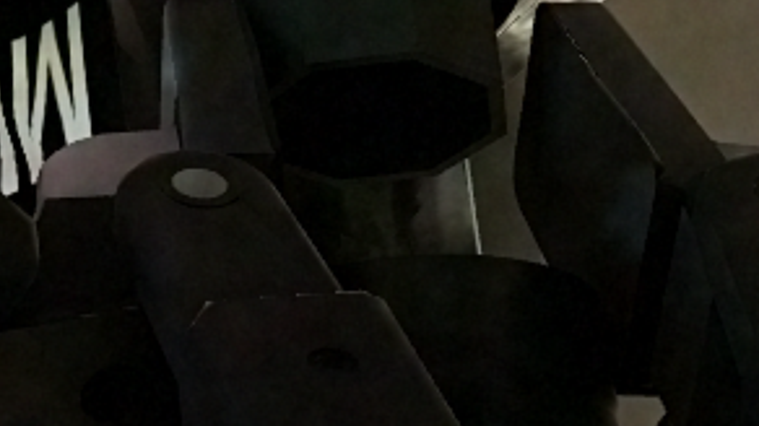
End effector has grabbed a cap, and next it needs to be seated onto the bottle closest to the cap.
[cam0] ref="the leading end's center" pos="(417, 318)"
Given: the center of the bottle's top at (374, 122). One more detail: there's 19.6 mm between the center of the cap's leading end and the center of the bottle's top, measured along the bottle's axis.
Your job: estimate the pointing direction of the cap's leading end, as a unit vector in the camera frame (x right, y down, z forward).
[0.01, -0.87, 0.50]
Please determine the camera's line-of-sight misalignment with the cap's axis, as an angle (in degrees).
71°
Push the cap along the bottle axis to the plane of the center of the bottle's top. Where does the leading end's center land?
(394, 121)
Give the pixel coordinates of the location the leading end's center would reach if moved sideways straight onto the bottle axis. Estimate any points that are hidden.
(396, 319)
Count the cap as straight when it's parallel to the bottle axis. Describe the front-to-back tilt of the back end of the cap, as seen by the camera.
Leaning away from the camera
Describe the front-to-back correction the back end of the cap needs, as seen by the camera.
Leaning toward the camera
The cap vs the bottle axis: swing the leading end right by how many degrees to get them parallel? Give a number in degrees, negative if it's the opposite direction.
-1
